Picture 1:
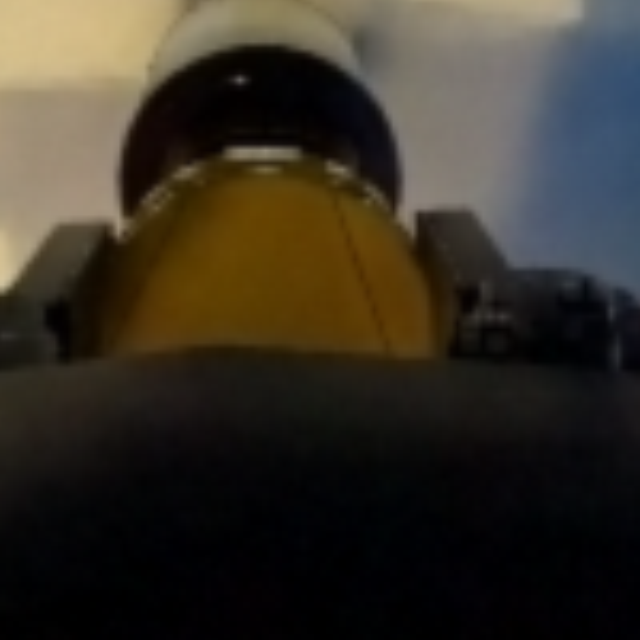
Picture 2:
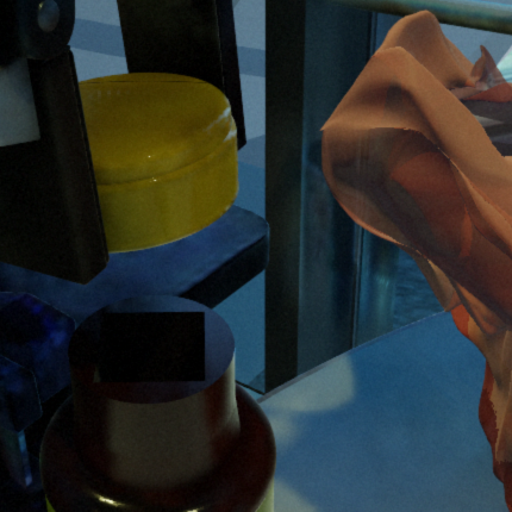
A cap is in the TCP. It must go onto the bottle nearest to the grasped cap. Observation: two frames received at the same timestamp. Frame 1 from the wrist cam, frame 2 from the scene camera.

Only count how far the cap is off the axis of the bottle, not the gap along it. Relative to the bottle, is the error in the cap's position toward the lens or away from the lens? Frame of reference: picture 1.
Toward the lens
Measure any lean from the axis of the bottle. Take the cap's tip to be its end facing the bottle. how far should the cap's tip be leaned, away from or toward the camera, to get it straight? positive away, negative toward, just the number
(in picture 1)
-5°
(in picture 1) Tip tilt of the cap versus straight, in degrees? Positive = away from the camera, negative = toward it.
+5°
